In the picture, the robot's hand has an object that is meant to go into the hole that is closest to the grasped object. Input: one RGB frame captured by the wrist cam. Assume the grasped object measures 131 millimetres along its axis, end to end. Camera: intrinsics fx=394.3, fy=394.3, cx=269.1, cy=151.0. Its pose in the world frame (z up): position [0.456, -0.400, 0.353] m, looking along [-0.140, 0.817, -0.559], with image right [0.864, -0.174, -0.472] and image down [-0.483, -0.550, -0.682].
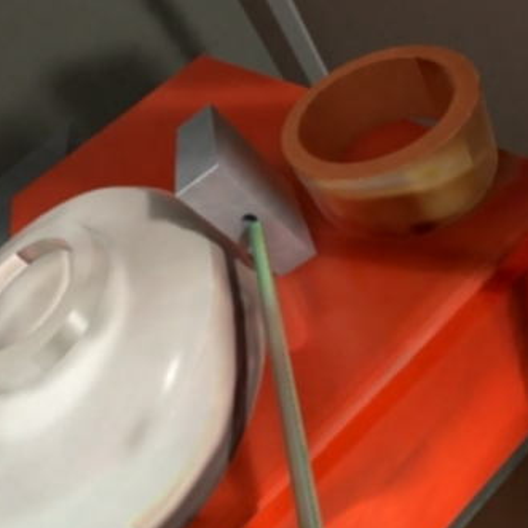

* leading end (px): (255, 225)
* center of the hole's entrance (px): (248, 220)
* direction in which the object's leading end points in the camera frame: [-0.18, -0.72, 0.67]
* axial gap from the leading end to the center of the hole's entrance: 2.0 mm
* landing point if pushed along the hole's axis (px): (255, 222)
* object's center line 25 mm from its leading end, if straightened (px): (265, 270)
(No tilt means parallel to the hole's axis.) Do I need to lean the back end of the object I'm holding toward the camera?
Yes.
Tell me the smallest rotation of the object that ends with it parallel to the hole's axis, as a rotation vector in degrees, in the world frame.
[-12, 0, 6]
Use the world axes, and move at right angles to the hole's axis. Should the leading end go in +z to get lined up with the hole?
yes
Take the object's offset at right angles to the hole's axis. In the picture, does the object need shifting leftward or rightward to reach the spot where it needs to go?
It needs shifting leftward.
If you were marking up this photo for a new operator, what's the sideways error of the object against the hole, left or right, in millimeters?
Right, 2.6 mm
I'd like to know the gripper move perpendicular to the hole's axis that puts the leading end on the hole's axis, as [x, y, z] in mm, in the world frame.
[-1.6, 0.0, 3.0]
